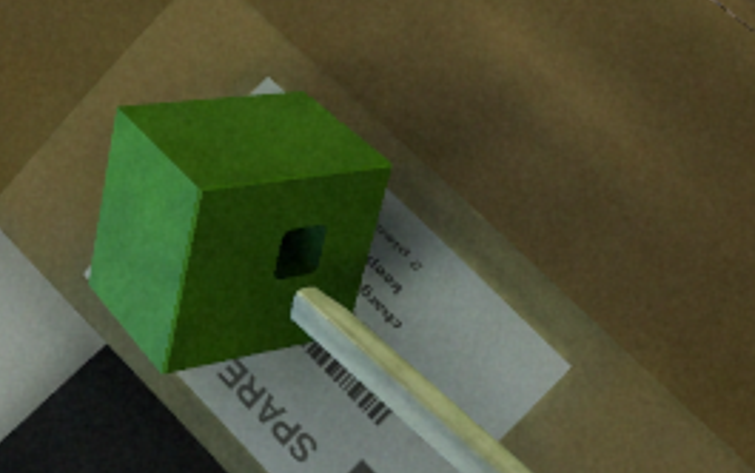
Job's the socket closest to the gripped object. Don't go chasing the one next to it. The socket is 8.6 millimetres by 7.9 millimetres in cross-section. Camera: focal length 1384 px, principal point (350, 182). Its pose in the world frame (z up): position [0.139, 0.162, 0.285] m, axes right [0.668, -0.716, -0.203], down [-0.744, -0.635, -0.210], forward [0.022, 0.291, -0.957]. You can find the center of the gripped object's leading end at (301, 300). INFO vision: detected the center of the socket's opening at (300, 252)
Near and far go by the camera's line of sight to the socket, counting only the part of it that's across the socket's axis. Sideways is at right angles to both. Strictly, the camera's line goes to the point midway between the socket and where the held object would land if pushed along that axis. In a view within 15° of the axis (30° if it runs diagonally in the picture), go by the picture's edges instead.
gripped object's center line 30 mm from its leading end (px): (447, 431)
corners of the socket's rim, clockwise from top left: (283, 230), (328, 223), (316, 273), (272, 281)
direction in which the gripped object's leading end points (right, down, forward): [-0.64, -0.50, 0.58]
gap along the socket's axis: 8.1 mm
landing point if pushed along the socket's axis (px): (270, 270)
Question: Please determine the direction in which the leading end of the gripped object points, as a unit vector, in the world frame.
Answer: [-0.04, 0.95, -0.32]
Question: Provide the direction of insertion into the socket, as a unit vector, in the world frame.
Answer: [0.00, 0.91, -0.42]
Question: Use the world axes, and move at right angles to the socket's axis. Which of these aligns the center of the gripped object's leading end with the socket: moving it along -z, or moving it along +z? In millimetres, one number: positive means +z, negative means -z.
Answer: -2.0
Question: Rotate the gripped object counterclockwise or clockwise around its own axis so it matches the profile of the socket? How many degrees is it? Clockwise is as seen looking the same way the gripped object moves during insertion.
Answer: Unclear from this view: somewhere between 7° clockwise and 22° counterclockwise. A closer look or another angle would help.
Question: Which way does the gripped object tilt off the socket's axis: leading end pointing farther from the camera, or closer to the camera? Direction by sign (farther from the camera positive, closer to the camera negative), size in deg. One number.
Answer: -6
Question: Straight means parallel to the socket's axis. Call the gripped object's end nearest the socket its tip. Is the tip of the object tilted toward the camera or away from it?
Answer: toward
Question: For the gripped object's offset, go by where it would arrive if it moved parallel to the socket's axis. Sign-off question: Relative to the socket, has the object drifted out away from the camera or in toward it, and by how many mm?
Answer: In toward the camera, 1.9 mm
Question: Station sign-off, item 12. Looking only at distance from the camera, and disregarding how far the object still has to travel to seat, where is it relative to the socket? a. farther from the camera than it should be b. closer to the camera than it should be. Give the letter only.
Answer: b
